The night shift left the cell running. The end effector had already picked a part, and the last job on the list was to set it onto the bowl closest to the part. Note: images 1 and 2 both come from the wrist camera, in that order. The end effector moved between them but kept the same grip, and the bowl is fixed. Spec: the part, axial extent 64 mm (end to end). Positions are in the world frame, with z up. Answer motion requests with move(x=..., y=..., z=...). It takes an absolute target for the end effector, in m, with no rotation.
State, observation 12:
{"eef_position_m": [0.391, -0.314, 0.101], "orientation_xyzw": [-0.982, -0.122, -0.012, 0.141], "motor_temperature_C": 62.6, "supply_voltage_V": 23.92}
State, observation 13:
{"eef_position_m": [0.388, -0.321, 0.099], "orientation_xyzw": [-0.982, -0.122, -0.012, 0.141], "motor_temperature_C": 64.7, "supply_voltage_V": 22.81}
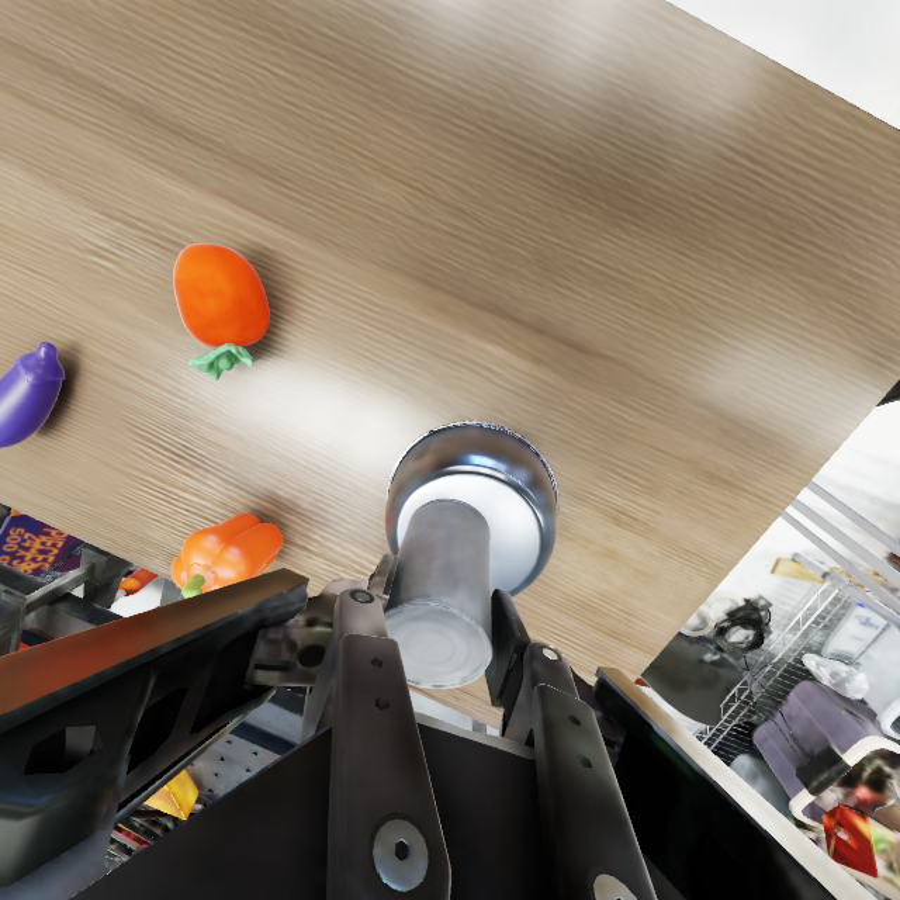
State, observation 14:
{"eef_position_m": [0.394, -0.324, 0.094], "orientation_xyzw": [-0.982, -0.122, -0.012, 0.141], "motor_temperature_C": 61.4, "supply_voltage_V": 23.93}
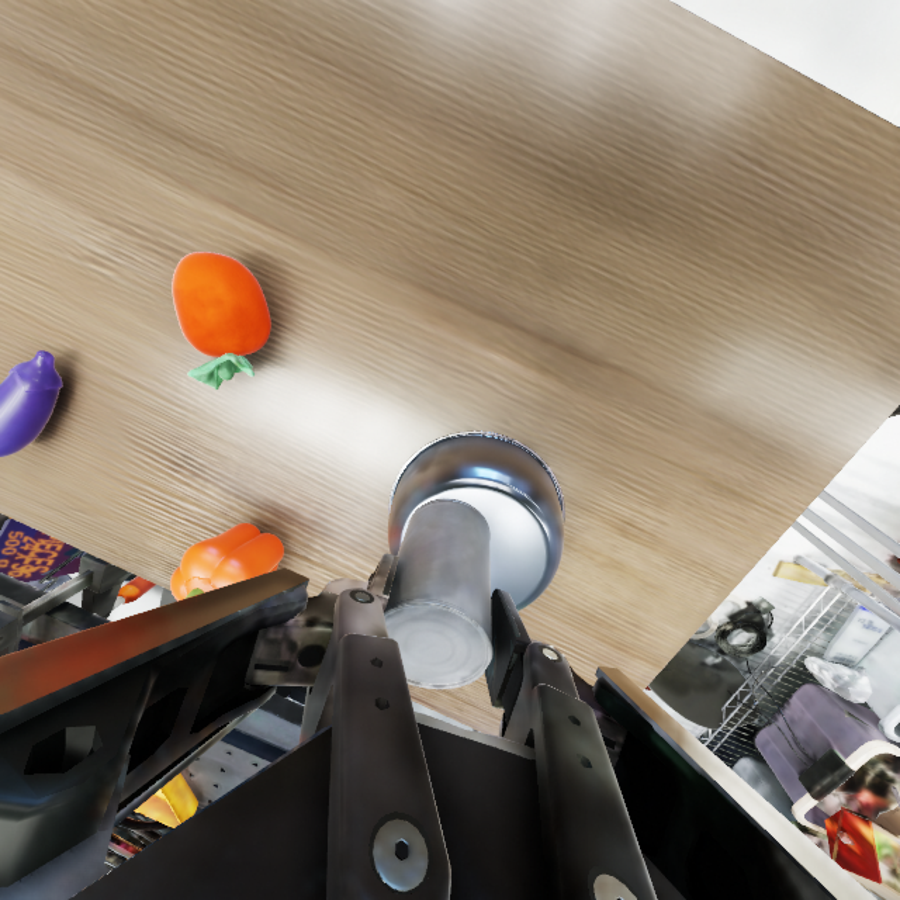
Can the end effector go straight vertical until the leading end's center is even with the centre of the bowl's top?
move(x=0.394, y=-0.324, z=0.088)

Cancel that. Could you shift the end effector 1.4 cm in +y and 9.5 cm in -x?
move(x=0.299, y=-0.310, z=0.094)

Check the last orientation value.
[-0.982, -0.122, -0.012, 0.141]
